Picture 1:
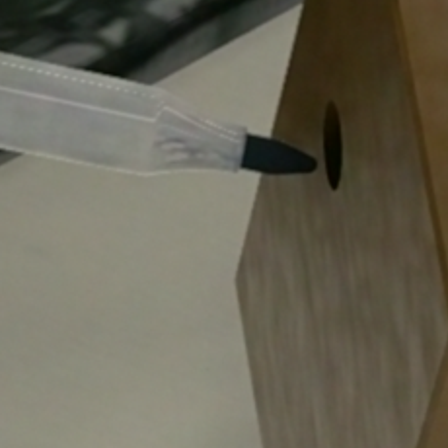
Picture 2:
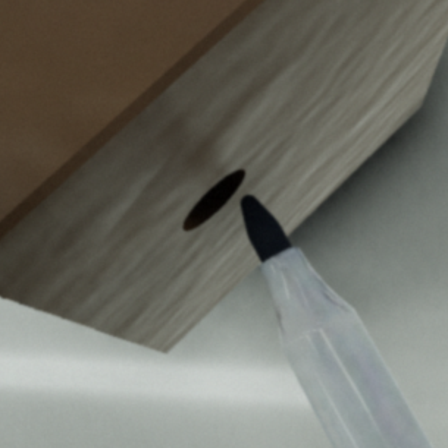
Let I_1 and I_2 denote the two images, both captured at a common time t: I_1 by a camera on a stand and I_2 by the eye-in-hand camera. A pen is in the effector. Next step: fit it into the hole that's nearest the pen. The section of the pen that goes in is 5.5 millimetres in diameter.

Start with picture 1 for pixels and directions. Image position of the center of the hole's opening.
(332, 145)

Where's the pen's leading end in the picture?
(317, 166)

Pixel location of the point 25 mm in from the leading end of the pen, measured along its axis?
(45, 109)

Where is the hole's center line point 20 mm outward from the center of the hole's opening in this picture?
(114, 153)

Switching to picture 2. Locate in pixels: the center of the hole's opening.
(214, 200)

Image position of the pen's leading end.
(244, 196)

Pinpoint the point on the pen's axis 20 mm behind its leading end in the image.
(343, 375)

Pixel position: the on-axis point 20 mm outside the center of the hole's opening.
(360, 343)

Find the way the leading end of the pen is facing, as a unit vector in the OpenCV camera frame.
[-0.48, -0.87, 0.07]

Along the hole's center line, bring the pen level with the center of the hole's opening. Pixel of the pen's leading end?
(231, 183)

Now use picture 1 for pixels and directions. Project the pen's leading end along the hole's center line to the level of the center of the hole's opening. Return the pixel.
(337, 165)

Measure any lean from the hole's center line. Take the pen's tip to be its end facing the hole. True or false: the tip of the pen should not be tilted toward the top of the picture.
False

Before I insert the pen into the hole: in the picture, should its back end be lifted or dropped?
Dropped

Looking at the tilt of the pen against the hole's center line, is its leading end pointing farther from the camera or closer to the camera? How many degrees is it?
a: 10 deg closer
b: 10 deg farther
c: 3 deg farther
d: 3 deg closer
a

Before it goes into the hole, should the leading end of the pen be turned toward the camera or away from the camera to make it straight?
away

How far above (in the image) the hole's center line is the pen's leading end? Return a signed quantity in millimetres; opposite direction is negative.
-2

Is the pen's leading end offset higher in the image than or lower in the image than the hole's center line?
Lower

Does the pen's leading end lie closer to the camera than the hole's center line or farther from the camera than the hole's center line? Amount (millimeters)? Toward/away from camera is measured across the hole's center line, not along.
Closer, 2 mm

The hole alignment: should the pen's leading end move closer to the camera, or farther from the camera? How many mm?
Farther, 2 mm

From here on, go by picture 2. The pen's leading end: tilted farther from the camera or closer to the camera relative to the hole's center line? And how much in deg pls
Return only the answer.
Farther, 2 deg

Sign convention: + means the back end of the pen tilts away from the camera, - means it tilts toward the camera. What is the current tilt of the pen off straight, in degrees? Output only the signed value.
-2
